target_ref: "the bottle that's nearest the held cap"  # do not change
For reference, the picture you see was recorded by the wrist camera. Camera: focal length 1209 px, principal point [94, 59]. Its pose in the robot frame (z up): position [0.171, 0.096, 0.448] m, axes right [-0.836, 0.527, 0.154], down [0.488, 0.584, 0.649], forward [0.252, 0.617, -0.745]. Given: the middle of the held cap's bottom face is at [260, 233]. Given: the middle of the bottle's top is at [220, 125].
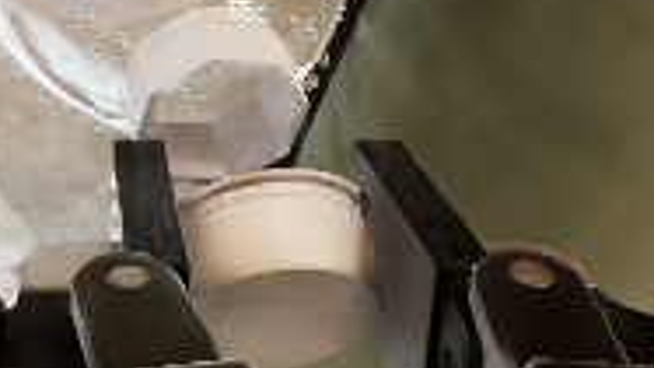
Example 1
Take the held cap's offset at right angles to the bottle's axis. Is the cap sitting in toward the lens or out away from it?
out
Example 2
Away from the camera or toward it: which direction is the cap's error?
Away from the camera.
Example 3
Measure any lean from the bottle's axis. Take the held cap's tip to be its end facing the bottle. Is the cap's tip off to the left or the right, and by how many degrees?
The right, 5°
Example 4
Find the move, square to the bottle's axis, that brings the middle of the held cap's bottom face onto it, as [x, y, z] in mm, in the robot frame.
[-2.3, -10.5, 0.0]
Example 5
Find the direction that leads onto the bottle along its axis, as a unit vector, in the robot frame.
[0.00, 0.00, -1.00]
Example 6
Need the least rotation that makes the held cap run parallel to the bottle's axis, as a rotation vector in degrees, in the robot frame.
[4, -7, 0]
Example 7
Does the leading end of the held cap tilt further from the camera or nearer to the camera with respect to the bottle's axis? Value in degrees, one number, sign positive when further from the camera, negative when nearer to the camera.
-6
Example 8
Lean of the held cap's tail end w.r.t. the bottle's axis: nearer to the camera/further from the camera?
further
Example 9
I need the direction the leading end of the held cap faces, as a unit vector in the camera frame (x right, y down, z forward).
[-0.09, -0.74, 0.66]
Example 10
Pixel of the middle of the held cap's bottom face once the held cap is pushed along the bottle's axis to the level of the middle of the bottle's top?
[240, 173]
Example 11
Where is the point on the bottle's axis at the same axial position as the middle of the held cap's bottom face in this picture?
[240, 184]
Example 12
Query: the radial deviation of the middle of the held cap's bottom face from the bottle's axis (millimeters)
11 mm
